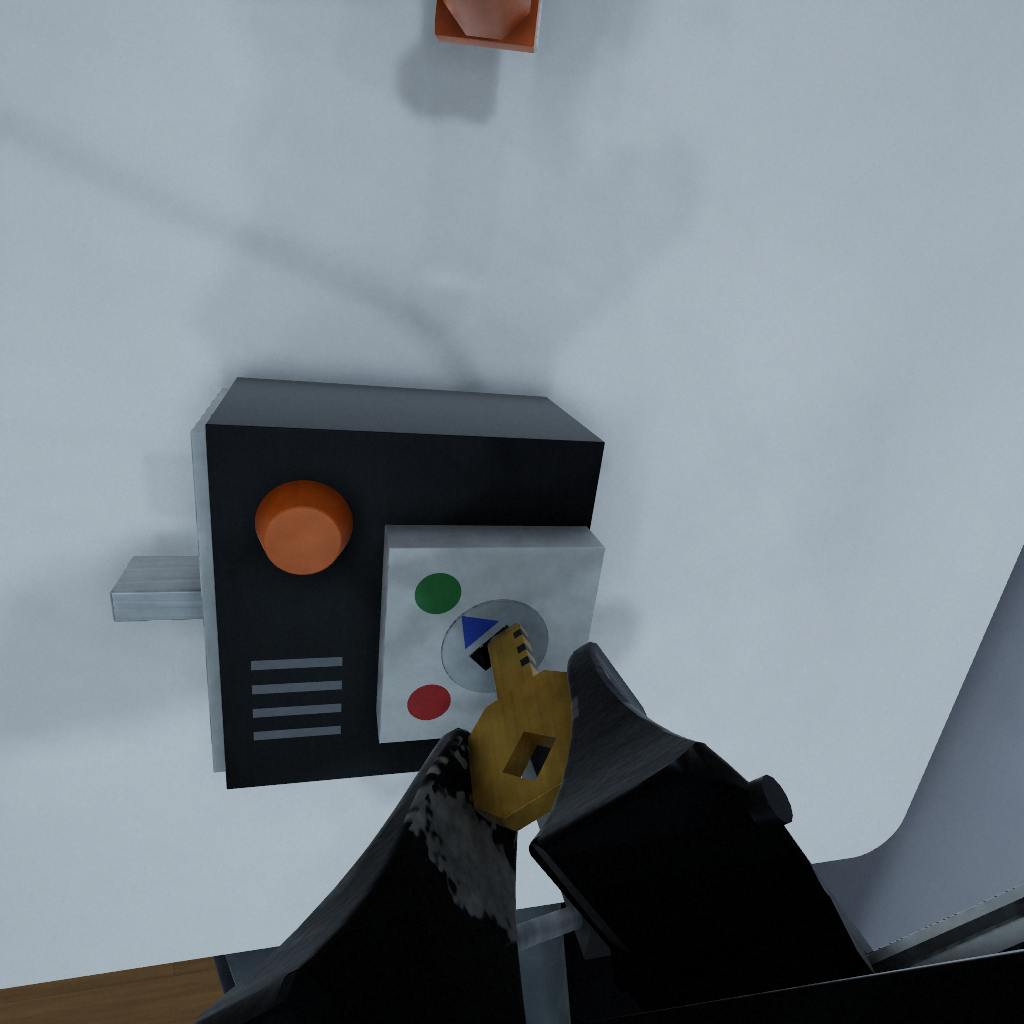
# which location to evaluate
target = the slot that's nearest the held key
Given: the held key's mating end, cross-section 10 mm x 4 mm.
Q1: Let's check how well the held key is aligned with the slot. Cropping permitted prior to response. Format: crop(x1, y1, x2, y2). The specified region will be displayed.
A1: crop(380, 480, 620, 720)
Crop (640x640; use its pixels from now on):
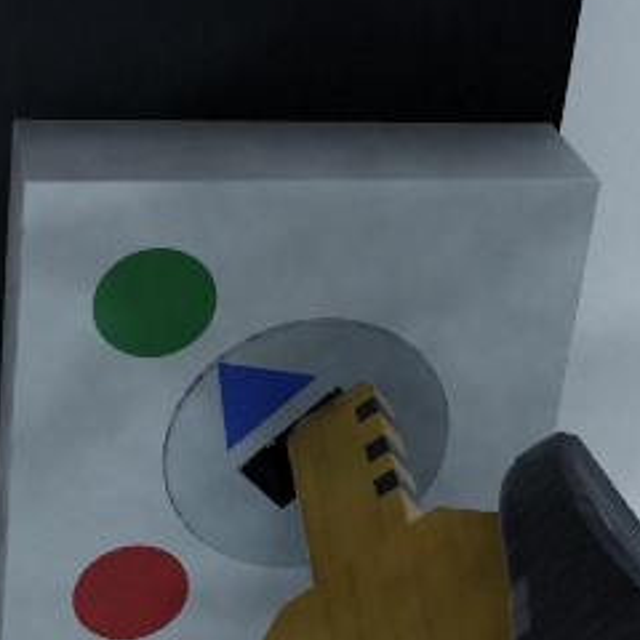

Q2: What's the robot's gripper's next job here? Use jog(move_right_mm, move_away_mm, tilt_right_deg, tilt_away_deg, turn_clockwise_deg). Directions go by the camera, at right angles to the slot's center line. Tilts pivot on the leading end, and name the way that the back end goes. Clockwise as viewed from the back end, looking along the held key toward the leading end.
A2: jog(-3.9, 8.0, 6, 0, -3)
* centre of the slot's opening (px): (309, 448)
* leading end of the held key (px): (335, 406)
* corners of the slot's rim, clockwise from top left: (245, 468), (336, 393), (372, 427), (282, 501)
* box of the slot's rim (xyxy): [245, 393, 372, 501]
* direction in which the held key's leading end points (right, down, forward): [-0.15, -0.42, 0.90]
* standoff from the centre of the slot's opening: 6.2 mm
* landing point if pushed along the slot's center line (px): (320, 372)
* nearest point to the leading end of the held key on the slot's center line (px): (323, 484)
